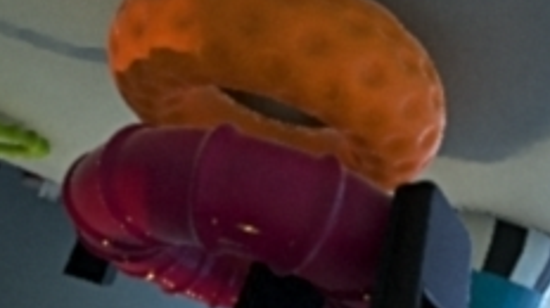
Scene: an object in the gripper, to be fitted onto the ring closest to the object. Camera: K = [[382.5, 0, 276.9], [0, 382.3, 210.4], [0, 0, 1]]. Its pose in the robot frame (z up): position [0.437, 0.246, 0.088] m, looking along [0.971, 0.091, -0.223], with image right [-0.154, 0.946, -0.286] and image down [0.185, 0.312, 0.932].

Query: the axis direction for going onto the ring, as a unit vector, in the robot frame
[0.00, 0.00, -1.00]

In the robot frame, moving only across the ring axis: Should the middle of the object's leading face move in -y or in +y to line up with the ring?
-y

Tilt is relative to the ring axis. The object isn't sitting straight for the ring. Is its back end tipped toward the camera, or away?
Toward

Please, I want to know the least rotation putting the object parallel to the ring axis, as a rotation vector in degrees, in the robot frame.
[0, 12, 0]

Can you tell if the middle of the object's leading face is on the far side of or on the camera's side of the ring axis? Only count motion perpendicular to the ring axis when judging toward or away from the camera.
far side

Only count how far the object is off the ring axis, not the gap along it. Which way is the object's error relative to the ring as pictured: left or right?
Right

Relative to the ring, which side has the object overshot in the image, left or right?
Right

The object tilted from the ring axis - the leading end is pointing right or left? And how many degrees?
0°
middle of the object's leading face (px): x=264, y=214
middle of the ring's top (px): x=260, y=151
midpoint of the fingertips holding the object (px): x=362, y=218
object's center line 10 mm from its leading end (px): x=254, y=246
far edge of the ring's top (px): x=252, y=187
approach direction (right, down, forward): [0.29, -0.93, 0.22]
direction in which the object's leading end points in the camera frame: [0.25, -0.87, 0.42]
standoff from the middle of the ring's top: 14.6 mm
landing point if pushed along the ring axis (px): x=278, y=168
